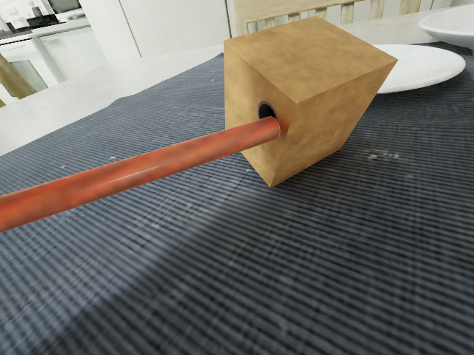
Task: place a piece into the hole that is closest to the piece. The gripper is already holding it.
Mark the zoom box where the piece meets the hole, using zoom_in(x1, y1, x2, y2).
zoom_in(220, 60, 340, 180)
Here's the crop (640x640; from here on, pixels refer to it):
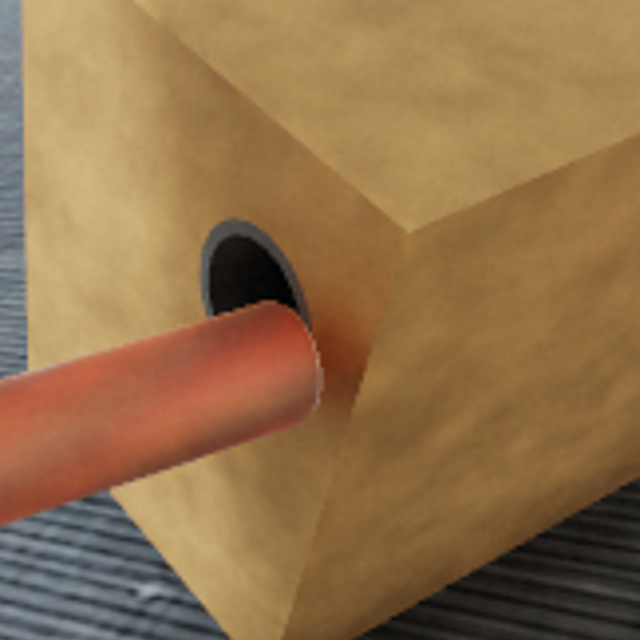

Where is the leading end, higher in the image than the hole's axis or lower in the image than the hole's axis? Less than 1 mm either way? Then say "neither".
Lower

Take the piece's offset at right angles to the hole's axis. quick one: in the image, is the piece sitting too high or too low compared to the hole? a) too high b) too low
b

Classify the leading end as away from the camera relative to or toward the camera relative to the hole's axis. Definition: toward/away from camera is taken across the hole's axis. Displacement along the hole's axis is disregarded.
Toward
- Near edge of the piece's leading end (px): (319, 349)
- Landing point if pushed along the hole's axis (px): (318, 347)
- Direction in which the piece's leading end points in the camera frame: [0.89, -0.34, 0.32]
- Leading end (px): (286, 362)
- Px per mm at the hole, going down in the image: 14.5

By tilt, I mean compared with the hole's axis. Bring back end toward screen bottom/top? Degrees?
Toward screen bottom, 6°

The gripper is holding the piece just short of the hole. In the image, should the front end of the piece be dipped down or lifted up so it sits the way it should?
up
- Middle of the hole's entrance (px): (253, 310)
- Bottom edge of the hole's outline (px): (281, 381)
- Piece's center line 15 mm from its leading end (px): (82, 427)
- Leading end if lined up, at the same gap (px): (222, 323)
